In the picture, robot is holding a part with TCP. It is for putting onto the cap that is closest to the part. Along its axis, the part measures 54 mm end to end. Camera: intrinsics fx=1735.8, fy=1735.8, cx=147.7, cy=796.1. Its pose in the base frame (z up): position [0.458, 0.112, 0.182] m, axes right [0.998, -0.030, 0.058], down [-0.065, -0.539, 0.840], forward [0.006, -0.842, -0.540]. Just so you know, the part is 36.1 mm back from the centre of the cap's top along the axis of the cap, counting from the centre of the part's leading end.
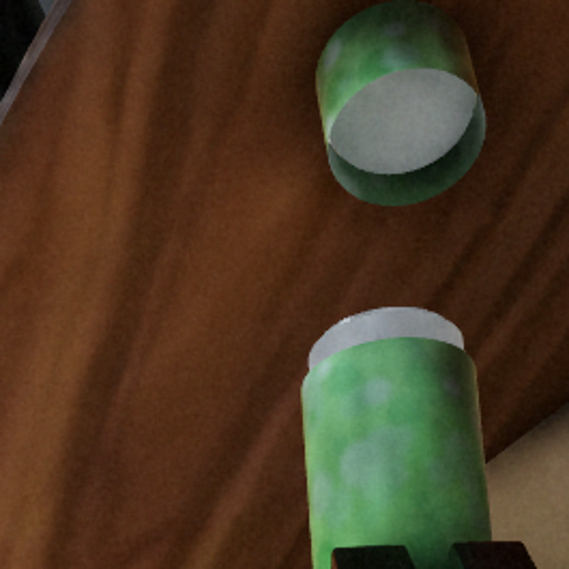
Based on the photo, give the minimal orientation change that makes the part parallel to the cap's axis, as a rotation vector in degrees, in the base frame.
[-17, 1, 0]
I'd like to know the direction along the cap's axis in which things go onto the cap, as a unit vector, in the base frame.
[0.00, 0.00, -1.00]
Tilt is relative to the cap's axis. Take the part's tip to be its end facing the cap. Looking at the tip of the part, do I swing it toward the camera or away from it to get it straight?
Away
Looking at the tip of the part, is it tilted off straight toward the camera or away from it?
Toward
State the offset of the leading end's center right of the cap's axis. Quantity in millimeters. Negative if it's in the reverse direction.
-6.7
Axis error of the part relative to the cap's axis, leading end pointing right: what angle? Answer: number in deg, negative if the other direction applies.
5.1
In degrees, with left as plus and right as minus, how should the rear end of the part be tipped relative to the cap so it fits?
-5.1°
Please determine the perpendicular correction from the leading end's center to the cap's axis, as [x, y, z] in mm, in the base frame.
[6.6, 1.2, 0.0]
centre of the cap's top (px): (401, 114)
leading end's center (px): (384, 343)
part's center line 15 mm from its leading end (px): (396, 473)
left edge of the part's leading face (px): (307, 356)
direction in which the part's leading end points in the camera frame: [-0.05, -0.96, 0.27]
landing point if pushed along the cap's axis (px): (343, 126)
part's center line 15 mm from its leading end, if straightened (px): (404, 447)
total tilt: 16.8°
